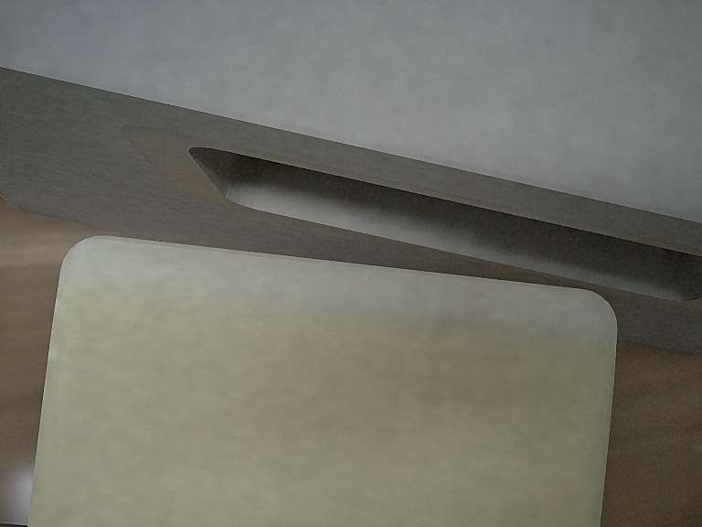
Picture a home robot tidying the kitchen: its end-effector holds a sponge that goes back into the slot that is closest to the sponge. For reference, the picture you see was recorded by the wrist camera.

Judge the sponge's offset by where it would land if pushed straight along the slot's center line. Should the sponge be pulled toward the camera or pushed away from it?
pushed
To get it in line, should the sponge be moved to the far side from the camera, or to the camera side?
To the far side from the camera, 1.0 mm.
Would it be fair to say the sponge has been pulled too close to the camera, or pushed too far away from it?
pulled
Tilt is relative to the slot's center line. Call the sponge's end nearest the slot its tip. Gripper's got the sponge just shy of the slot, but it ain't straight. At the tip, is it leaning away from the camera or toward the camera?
Toward
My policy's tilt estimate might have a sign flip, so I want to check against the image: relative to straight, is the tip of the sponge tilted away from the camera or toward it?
The tip is tilted toward the camera.
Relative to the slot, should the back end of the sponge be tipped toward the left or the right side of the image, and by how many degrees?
Toward the left side, 5 degrees
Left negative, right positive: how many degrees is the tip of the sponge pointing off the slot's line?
-5°
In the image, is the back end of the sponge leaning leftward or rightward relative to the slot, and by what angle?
Rightward, 5°
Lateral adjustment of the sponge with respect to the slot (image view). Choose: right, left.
Right
